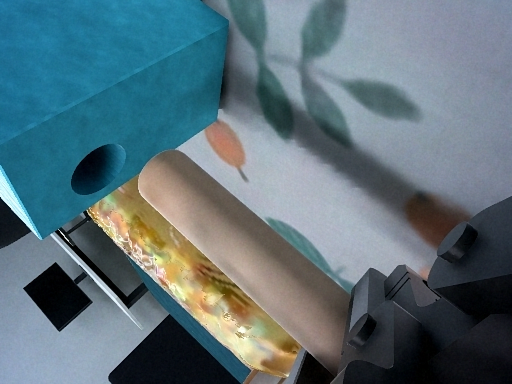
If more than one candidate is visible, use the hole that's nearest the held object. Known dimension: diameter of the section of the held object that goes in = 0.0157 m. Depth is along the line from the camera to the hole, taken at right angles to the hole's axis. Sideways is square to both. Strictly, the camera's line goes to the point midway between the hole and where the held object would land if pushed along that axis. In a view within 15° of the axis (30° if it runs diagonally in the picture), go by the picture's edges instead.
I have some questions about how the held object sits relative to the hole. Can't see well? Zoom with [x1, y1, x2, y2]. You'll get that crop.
[0, 10, 300, 310]
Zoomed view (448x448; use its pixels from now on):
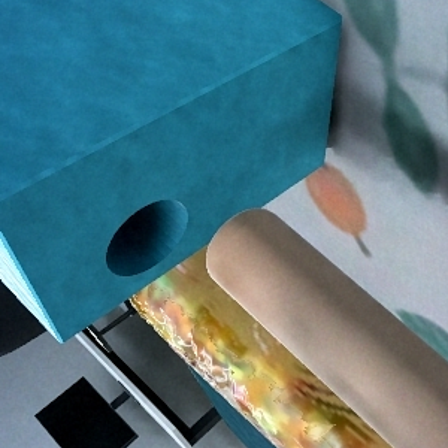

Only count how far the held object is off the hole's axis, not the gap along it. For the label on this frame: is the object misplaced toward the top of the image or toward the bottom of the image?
Top

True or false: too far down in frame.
False
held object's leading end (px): [229, 232]
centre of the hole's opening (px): [148, 238]
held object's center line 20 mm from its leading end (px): [308, 303]
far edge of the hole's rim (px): [169, 254]
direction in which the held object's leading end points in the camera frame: [-0.74, -0.61, 0.29]
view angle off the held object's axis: 60°
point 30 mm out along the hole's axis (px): [262, 344]
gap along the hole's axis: 11 mm
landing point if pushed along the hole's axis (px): [186, 195]
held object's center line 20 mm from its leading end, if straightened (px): [309, 303]
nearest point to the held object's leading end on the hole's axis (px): [190, 277]
